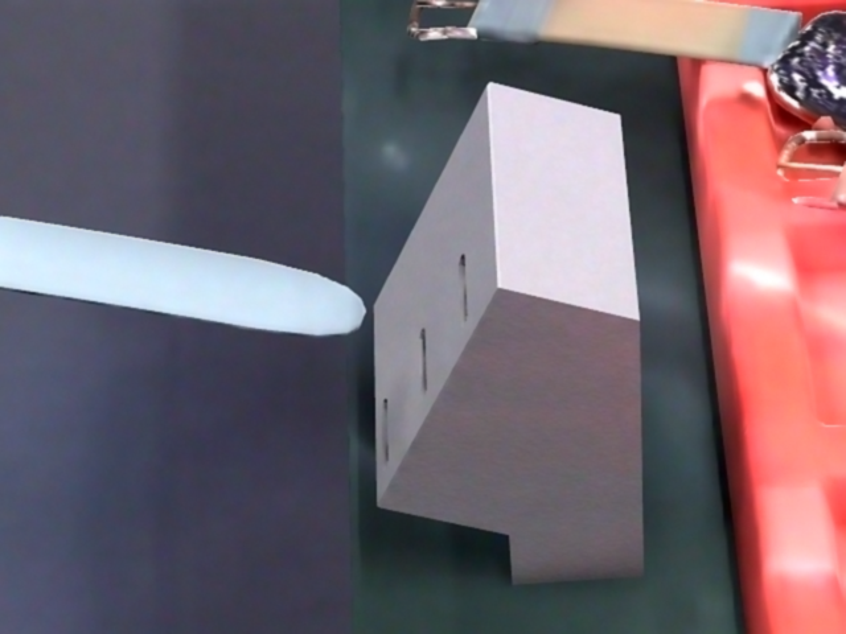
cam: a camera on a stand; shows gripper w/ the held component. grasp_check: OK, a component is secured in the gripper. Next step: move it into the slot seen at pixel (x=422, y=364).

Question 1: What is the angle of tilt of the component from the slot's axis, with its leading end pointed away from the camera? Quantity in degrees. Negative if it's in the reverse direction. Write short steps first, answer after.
If it were straight, the component would be seen about 76° from end-on
It's seen about 78° from end-on
Its back end leans 78 - 76 = 2° away from the camera, so its leading end points towards the camera
Answer: -2
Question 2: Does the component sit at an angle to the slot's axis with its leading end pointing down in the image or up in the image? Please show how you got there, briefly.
Leading end at (364, 314)
50 mm back along its center line: (135, 275)
If it were straight, that would be at (139, 262)
The difference has a component of 12.8 px down in the image
At about 4.75 px/mm, that's 12.8 / 4.75 = 2.7 mm
Its back end leans asin(2.7 / 50) = 3° that way, so its leading end points up in the image
Answer: up
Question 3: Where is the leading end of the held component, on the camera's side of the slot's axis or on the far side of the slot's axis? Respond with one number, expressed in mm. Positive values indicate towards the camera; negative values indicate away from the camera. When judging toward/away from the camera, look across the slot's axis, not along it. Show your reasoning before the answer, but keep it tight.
Leading end at (364, 314), slot at (422, 364)
Gap along the axis ≈ 13.0 mm
Pushed straight in, it lands at (421, 327)
Its miss has a component of 9.2 px away from the camera
Scale that way ≈ 1.25 px/mm
Offset = 9.2 / 1.25 = 7.4 mm
Answer: -7.4
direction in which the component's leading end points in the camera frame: [0.96, 0.17, 0.22]
